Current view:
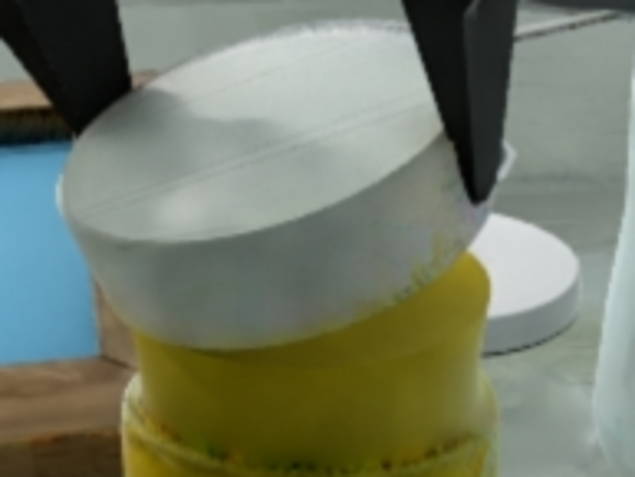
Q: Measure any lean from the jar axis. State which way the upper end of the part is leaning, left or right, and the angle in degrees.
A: Left, 15 degrees
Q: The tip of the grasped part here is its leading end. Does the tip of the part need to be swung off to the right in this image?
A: No.
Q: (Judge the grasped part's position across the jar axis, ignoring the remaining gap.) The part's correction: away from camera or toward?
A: Away from the camera.
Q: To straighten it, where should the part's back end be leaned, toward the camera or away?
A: It should be leaned away from the camera.
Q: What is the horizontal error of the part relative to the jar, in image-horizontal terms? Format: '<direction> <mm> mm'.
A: left 2 mm
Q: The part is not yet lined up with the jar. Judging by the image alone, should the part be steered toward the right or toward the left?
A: Toward the right
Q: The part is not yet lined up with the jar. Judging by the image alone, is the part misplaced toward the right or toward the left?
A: Toward the left
